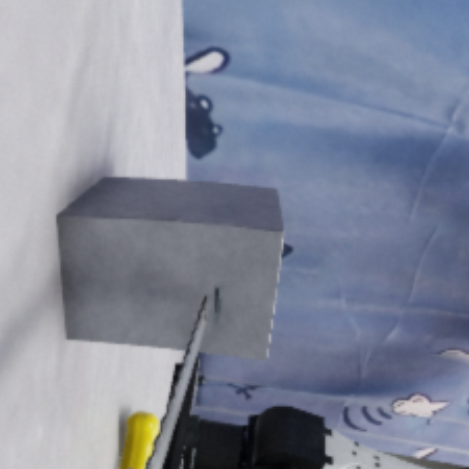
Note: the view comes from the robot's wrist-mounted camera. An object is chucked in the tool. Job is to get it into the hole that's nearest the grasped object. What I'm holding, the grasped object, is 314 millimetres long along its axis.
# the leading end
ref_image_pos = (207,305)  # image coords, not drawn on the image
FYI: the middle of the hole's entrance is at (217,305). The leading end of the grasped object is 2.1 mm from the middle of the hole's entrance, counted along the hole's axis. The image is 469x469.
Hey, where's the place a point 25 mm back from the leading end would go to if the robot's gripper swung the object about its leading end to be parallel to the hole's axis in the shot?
(199,344)
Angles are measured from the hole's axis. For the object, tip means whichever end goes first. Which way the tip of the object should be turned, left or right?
It should be turned to the left.
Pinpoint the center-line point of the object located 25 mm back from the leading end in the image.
(195,342)
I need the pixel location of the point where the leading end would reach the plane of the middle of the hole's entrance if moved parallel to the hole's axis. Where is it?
(208,302)
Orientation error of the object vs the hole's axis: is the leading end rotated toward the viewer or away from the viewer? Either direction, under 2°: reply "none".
none
